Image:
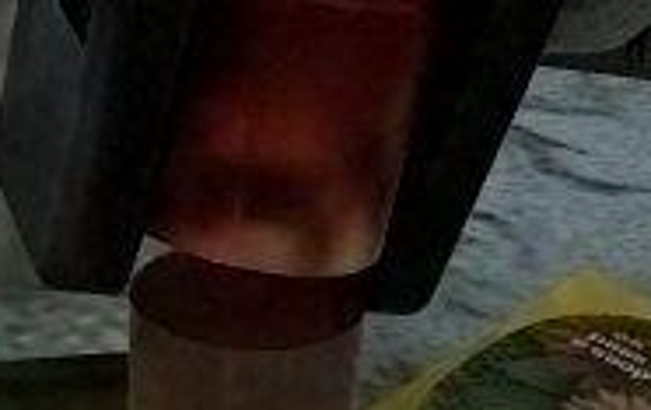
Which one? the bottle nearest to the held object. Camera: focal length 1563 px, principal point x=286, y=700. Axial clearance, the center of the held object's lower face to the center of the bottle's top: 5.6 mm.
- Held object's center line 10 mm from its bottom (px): x=264, y=102
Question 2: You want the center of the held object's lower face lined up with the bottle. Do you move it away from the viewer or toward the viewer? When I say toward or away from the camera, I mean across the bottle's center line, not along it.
Toward
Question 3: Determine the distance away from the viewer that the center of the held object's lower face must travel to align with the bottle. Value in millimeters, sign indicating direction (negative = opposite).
-3
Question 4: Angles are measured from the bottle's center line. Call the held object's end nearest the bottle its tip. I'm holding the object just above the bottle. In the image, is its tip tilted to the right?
No
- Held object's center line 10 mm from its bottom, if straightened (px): x=246, y=103
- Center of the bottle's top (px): x=247, y=292
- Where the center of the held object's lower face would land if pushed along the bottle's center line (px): x=237, y=276
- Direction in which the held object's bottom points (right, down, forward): [-0.22, 0.80, 0.56]
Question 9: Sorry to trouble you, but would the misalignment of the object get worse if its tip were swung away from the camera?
No
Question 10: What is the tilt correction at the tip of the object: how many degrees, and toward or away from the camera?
5° away from the camera
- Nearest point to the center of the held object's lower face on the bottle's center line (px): x=251, y=232
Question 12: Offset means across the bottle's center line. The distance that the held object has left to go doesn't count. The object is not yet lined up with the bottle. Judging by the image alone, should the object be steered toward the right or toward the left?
Toward the right
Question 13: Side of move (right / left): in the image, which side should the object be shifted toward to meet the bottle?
Right
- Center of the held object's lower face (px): x=240, y=217
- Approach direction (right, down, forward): [-0.07, 0.76, 0.65]
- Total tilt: 10°
